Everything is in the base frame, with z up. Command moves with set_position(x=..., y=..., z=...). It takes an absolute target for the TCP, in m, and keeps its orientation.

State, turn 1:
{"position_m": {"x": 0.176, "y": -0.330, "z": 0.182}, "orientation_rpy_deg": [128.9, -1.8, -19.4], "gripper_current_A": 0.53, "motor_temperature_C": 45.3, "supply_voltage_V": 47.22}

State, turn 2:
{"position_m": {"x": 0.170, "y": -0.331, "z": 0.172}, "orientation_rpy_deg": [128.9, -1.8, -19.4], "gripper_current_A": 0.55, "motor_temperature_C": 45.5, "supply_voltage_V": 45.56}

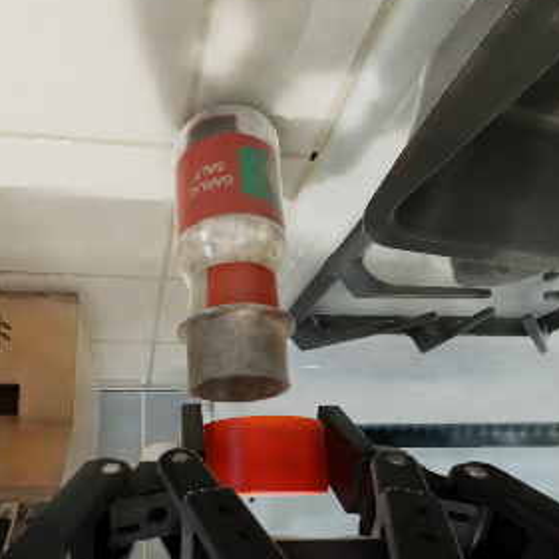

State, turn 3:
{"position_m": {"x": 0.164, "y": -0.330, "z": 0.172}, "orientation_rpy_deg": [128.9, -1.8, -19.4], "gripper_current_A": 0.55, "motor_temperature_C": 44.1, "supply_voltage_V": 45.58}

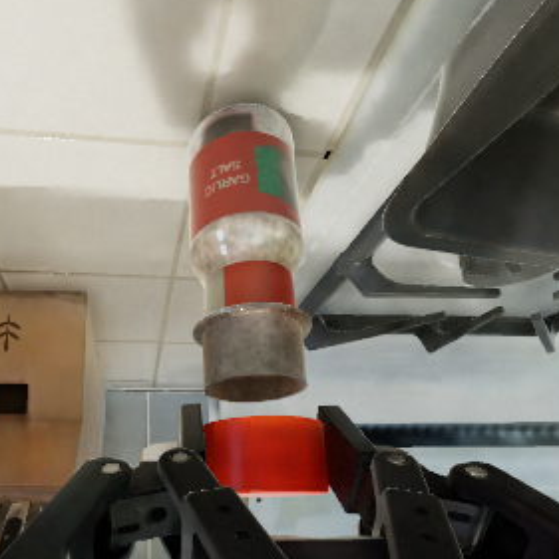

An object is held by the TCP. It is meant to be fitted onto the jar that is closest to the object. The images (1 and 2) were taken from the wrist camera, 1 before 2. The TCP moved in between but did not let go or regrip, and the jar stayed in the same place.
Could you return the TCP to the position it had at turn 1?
set_position(x=0.176, y=-0.330, z=0.182)
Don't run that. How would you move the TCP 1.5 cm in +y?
set_position(x=0.164, y=-0.315, z=0.172)
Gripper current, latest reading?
0.55 A
